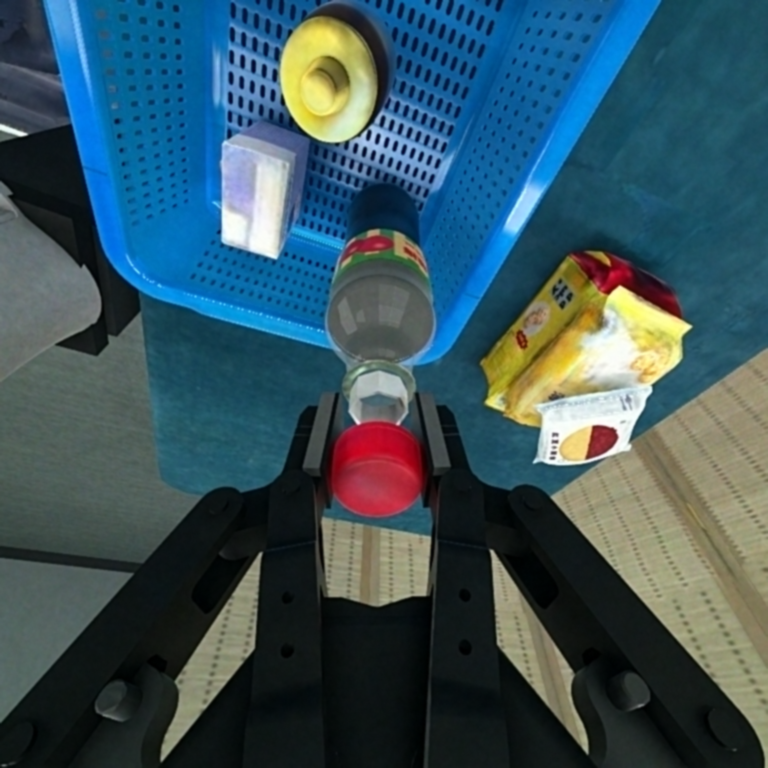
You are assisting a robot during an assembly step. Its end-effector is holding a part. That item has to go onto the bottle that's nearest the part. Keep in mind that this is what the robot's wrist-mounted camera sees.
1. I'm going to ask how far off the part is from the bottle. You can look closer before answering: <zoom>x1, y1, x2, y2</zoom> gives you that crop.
<zoom>270, 320, 490, 540</zoom>
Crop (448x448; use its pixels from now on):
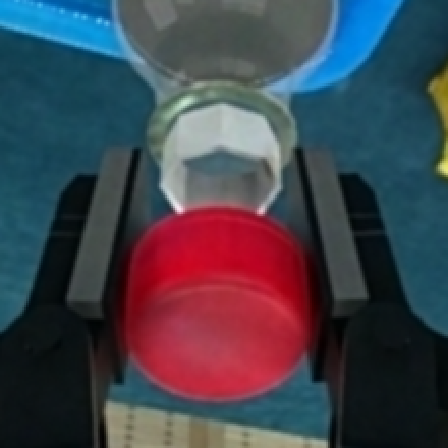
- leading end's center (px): (218, 274)
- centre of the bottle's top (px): (220, 187)
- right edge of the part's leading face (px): (305, 275)
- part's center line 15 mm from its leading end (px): (218, 340)
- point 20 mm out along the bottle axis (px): (218, 267)
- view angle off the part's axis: 43 degrees
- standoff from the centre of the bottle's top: 26.6 mm
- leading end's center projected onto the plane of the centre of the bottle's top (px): (221, 163)
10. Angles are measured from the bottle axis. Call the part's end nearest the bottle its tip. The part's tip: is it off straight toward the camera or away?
Away, by 13°.
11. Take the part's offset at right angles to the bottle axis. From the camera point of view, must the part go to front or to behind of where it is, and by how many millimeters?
To behind, 7.1 mm
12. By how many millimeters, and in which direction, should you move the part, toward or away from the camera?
7.1 mm away from the camera
